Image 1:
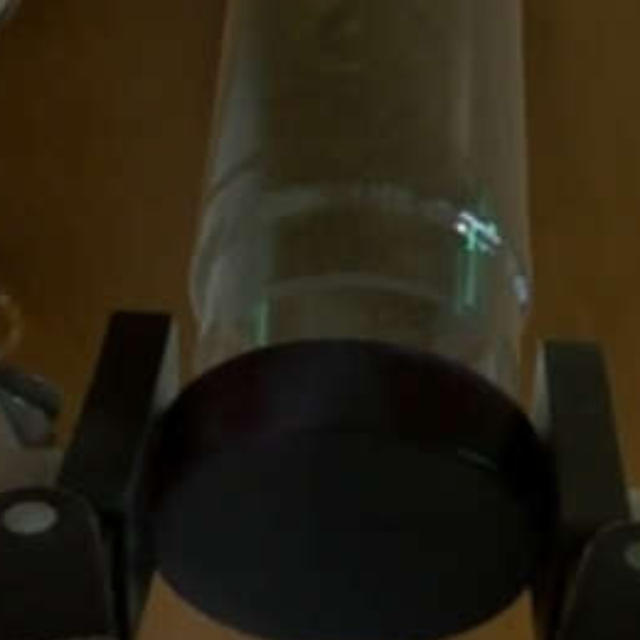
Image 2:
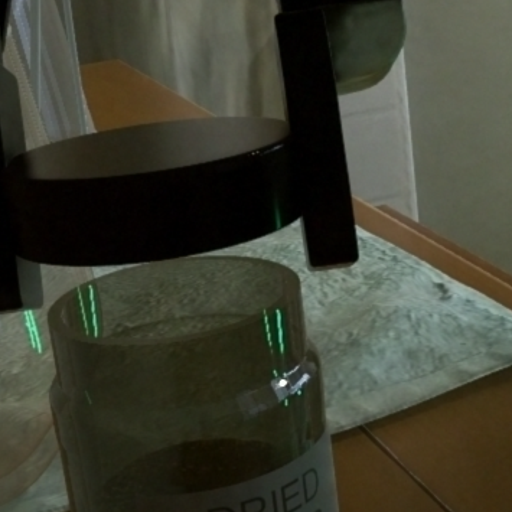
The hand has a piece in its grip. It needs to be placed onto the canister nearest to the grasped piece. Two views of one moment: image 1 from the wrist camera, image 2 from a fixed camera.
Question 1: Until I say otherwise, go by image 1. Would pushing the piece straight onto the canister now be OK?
Not yet. Swing the piece's rear end 3° away from the viewer, pivoting on its leading end. Then push it straight on.
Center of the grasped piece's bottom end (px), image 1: (349, 465)
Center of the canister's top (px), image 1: (357, 381)
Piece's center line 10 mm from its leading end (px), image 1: (345, 537)
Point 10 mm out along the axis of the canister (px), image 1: (354, 450)
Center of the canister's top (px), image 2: (174, 296)
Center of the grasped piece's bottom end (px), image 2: (160, 224)
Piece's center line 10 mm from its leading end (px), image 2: (150, 158)
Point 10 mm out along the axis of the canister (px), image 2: (165, 233)
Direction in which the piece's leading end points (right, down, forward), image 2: [0.12, 0.97, 0.23]
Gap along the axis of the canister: 11.7 mm
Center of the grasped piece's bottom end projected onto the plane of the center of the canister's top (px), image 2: (171, 298)
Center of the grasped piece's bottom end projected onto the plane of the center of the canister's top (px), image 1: (354, 384)
